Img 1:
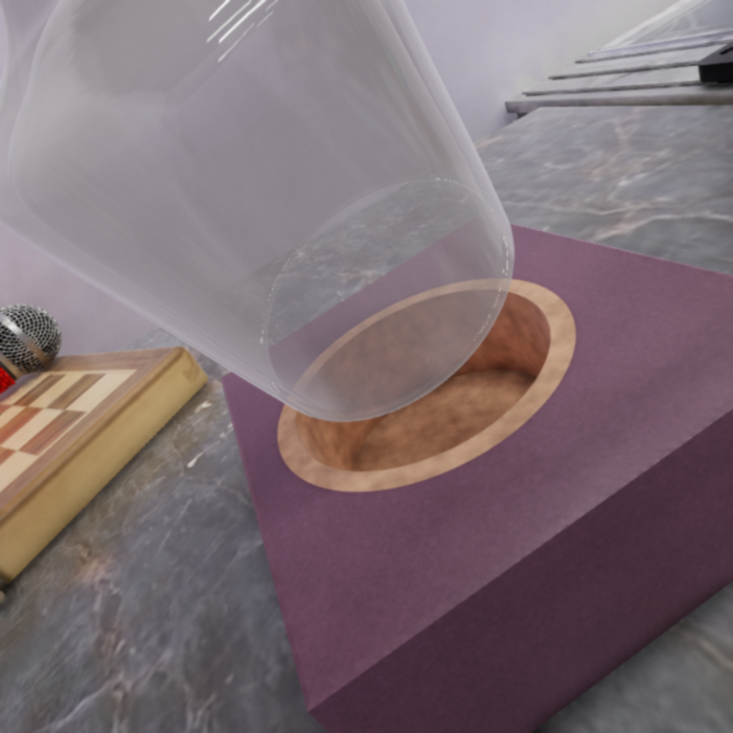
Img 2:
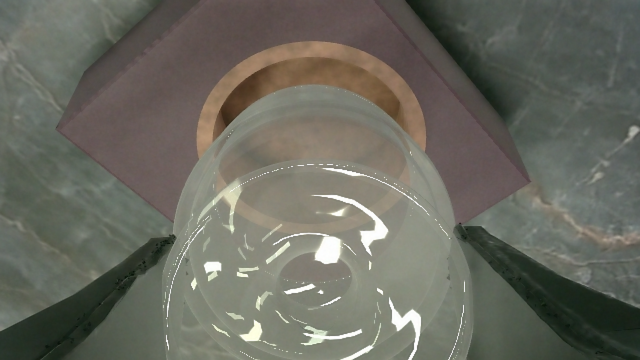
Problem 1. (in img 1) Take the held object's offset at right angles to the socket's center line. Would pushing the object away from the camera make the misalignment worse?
Yes
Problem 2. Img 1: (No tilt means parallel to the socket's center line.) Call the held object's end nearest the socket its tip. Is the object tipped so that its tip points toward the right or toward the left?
Its tip points toward the right.
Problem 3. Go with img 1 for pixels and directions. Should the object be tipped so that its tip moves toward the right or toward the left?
Its tip should move toward the left.
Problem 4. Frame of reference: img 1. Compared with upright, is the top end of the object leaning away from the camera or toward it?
toward
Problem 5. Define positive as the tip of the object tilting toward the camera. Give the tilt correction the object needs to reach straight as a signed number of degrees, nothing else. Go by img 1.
22
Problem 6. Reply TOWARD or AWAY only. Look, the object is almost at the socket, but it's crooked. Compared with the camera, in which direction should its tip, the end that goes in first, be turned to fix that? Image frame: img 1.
TOWARD
